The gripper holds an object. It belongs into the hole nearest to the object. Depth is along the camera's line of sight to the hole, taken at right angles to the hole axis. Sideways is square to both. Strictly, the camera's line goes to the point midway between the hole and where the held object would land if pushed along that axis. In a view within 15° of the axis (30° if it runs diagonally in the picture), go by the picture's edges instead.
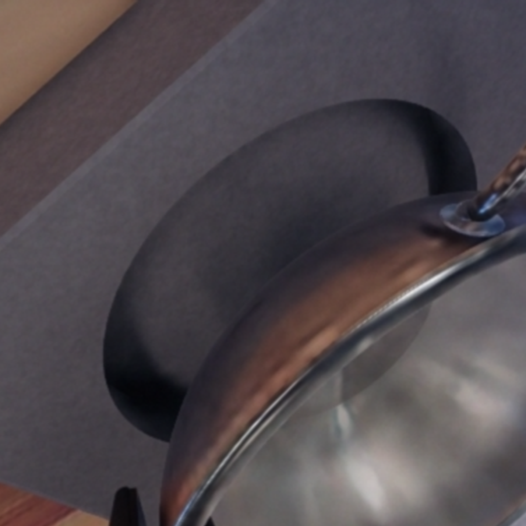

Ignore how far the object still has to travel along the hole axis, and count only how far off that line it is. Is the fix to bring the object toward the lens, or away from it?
Away from the lens, 3.9 mm.

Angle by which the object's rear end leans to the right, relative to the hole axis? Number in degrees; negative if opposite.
-1

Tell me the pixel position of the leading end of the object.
[342, 338]

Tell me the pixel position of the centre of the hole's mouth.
[306, 294]

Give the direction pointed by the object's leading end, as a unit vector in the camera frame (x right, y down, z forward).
[-0.53, -0.66, 0.54]

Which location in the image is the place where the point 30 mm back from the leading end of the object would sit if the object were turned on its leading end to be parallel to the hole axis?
[450, 466]

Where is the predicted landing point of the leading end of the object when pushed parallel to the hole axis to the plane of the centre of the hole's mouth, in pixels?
[297, 286]
